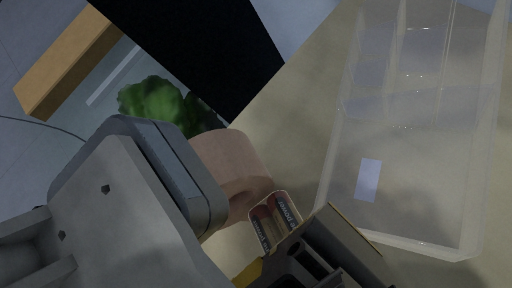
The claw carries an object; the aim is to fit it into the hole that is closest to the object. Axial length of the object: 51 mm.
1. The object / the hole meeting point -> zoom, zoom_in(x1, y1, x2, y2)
zoom_in(160, 108, 340, 288)
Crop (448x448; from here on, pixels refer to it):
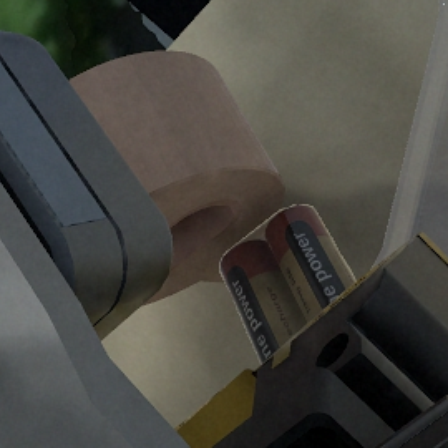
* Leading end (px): (265, 235)
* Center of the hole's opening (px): (174, 246)
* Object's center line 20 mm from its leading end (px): (299, 302)
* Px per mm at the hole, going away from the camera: 1.6
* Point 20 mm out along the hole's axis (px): (210, 321)
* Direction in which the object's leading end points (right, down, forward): [-0.37, -0.65, 0.66]
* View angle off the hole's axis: 68°
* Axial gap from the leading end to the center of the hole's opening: 4.6 mm
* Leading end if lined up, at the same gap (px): (182, 263)
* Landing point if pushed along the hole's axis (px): (257, 219)
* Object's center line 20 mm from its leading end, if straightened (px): (305, 306)

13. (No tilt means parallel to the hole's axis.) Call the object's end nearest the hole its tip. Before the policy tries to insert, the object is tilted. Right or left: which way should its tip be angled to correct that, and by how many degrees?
Left, 3 degrees

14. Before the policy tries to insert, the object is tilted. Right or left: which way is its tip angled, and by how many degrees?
Right, 3 degrees

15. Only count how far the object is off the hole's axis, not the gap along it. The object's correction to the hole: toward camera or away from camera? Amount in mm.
Toward camera, 10.3 mm.

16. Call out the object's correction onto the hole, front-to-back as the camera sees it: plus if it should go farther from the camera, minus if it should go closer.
-10.3 mm

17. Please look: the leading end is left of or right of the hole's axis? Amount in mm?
Right, 20.7 mm

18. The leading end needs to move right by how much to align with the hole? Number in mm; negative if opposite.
-20.7

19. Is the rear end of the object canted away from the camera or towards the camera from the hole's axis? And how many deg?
Towards, 11°

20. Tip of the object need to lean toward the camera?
Yes
